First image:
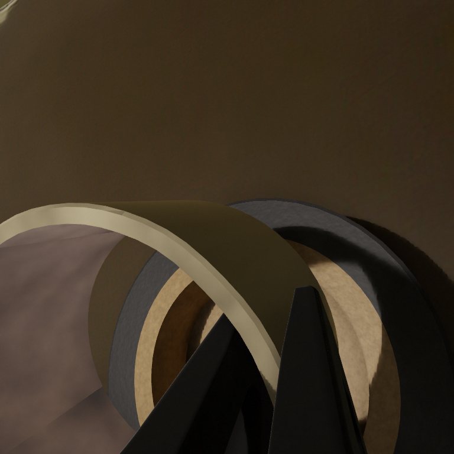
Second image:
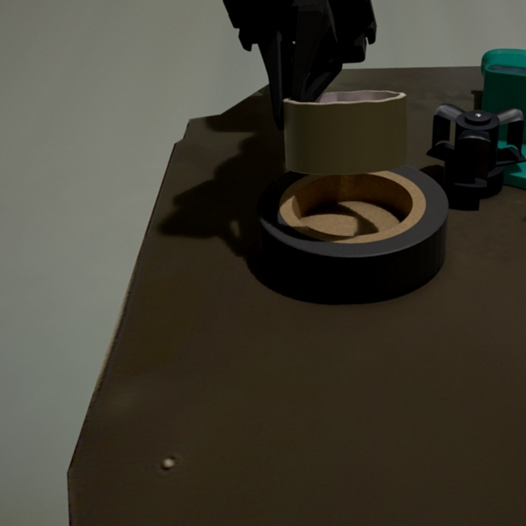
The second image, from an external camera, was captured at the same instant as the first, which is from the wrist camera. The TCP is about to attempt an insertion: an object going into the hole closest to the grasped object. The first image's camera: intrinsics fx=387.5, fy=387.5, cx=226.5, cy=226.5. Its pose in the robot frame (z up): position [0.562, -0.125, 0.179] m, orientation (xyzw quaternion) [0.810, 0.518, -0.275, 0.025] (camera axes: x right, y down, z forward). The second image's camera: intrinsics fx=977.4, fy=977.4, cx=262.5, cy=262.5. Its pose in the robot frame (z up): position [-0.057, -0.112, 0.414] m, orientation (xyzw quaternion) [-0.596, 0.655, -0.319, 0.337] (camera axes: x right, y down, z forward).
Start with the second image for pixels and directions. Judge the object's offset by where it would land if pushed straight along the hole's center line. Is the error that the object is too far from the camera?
No
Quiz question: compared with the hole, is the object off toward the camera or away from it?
Toward it
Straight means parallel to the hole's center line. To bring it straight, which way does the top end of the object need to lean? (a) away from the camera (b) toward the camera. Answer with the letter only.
b
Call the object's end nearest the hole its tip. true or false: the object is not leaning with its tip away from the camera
true
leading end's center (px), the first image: (192, 342)
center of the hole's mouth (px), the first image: (245, 374)
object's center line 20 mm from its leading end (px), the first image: (156, 370)
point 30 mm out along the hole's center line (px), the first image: (202, 382)
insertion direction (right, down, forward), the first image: [0.47, 0.24, 0.85]
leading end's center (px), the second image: (346, 164)
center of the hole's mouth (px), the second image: (352, 202)
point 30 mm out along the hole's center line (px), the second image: (351, 166)
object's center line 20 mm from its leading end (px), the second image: (345, 136)
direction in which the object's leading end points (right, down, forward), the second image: [0.05, 0.97, 0.25]
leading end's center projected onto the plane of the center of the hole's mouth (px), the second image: (346, 211)
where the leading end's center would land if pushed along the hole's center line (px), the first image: (247, 341)
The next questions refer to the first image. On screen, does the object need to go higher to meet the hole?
No
